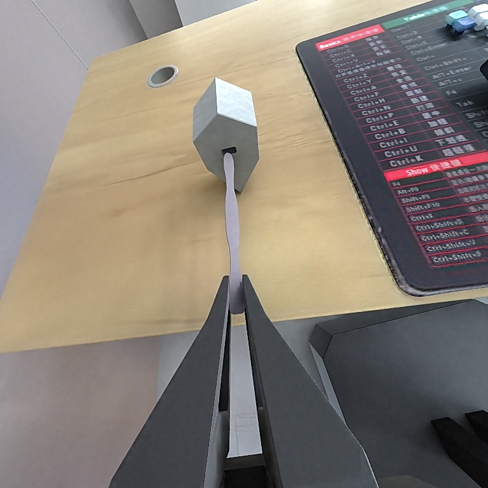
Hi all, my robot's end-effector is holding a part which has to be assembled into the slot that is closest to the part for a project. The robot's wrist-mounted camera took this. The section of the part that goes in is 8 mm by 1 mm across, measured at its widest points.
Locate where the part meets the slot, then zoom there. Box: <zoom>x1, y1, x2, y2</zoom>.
<zoom>170, 100, 270, 200</zoom>
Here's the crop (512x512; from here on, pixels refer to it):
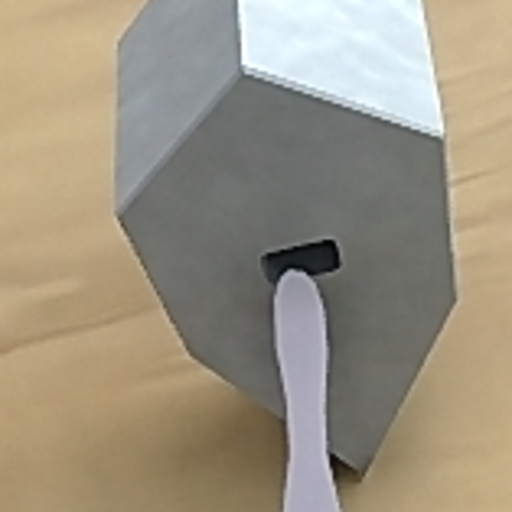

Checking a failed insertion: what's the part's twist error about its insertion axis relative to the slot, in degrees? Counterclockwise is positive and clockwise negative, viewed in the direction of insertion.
-23°

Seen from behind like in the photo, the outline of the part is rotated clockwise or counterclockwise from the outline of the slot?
clockwise

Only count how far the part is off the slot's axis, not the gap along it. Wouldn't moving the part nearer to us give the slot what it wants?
No

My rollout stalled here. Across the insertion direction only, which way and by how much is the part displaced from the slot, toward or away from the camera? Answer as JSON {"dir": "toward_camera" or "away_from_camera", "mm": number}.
{"dir": "toward_camera", "mm": 3.8}
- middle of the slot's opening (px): (300, 262)
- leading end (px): (296, 271)
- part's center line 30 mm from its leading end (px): (306, 431)
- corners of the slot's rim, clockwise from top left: (257, 255), (335, 237), (342, 269), (268, 285)
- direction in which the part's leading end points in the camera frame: [-0.08, -0.95, 0.29]
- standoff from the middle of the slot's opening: 6.4 mm
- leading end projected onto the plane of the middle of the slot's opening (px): (294, 241)
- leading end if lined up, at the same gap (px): (303, 291)
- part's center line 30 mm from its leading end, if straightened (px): (309, 426)
